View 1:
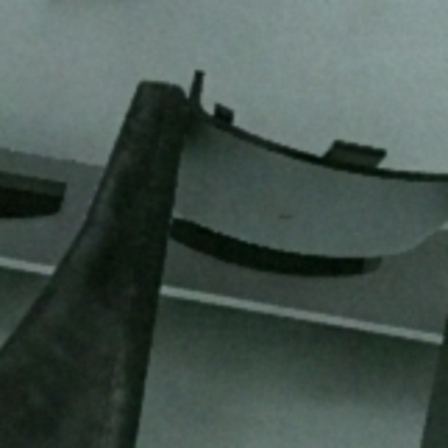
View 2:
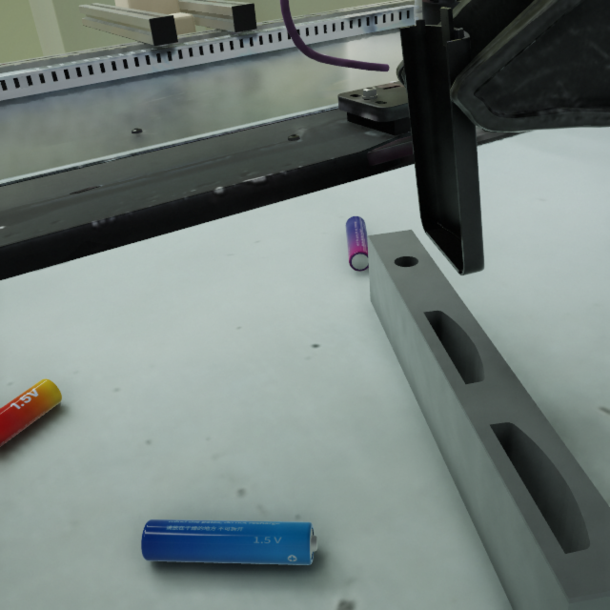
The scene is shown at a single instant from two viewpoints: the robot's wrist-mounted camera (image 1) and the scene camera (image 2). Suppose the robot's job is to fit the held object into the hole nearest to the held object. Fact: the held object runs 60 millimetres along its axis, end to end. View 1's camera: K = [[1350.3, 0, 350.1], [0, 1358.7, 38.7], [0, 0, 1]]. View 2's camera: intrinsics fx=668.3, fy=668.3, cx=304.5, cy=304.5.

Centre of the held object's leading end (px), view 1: [288, 224]
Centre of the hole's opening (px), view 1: [271, 246]
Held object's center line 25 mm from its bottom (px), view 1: [313, 191]
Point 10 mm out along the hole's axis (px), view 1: [275, 241]
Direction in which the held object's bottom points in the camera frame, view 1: [-0.18, 0.30, 0.94]
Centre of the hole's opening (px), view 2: [457, 342]
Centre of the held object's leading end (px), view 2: [456, 249]
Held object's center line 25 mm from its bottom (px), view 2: [448, 159]
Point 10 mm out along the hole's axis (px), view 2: [458, 313]
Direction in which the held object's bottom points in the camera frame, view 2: [0.18, 0.87, 0.46]
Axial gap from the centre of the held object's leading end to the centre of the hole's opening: 30 mm
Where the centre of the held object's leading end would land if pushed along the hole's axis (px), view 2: [454, 342]
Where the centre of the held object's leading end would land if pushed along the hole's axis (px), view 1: [274, 242]
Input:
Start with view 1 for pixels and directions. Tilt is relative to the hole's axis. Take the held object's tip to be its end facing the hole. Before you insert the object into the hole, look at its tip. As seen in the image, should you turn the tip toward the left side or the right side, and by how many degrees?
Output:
The right side, 3 degrees
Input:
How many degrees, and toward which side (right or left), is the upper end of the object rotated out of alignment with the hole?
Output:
3° to the right
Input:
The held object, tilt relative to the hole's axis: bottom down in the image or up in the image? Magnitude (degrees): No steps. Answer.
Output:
5° down
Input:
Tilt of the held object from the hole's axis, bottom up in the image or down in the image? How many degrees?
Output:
5° down
